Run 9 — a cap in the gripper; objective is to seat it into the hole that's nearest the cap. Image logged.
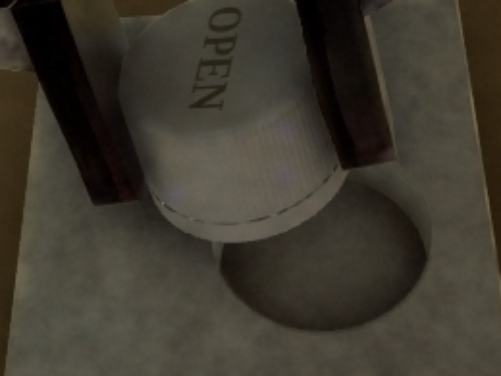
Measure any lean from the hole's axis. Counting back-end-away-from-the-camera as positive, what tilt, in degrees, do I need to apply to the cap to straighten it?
-12 degrees

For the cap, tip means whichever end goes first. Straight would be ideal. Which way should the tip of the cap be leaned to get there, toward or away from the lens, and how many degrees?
Away from the lens, 12°

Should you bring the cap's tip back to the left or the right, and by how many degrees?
The left, 7°

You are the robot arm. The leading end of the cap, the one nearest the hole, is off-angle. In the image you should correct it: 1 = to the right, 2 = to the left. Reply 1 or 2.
2

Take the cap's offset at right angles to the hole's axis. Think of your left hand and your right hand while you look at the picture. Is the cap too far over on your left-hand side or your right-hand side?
It's too far over on the left-hand side.

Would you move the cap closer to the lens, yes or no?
Yes

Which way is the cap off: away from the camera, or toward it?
away
